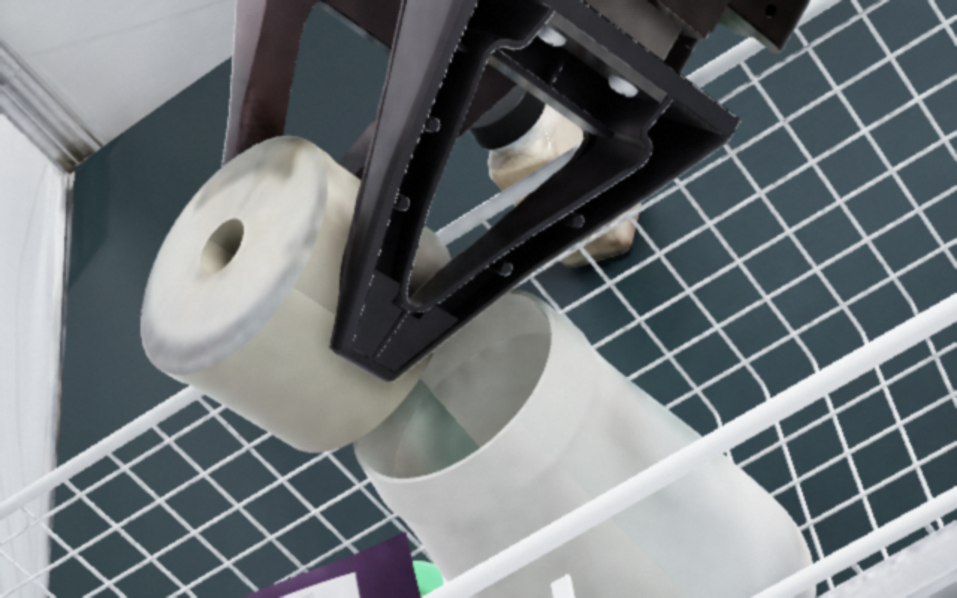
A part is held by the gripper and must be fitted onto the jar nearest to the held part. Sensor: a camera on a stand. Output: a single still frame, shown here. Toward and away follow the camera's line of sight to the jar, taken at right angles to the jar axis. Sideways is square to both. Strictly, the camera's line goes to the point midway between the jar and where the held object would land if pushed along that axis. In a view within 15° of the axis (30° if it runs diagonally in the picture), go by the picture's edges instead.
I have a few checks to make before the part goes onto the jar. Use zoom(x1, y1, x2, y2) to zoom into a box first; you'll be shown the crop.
zoom(110, 30, 660, 580)
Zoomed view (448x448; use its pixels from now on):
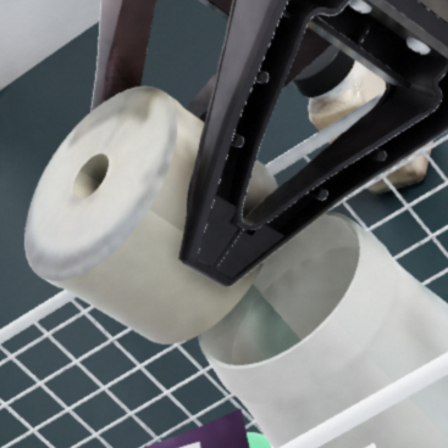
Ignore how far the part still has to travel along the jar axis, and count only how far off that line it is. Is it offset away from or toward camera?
Away
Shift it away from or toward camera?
Toward
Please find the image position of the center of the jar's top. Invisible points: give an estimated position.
x=278, y=287
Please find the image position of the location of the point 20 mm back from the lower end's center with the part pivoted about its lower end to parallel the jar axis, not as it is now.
x=152, y=196
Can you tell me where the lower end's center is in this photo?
x=203, y=249
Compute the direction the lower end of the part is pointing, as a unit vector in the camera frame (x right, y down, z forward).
[0.67, 0.47, 0.57]
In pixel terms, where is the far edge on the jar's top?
x=240, y=248
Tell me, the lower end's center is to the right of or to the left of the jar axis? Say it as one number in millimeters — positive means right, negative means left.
-7
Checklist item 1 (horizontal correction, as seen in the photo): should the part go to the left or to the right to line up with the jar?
Right
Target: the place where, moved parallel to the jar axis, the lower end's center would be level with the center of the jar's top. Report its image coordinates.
x=217, y=265
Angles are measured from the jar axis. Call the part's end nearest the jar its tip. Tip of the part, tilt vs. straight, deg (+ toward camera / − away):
-2°
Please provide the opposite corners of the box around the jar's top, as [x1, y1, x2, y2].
[196, 209, 363, 369]
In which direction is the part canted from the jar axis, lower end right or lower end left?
Right
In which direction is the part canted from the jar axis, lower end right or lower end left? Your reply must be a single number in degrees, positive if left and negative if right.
-11
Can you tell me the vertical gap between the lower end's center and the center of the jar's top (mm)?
6
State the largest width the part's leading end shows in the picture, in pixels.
208
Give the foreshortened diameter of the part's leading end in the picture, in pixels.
113
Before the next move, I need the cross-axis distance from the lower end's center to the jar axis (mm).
26
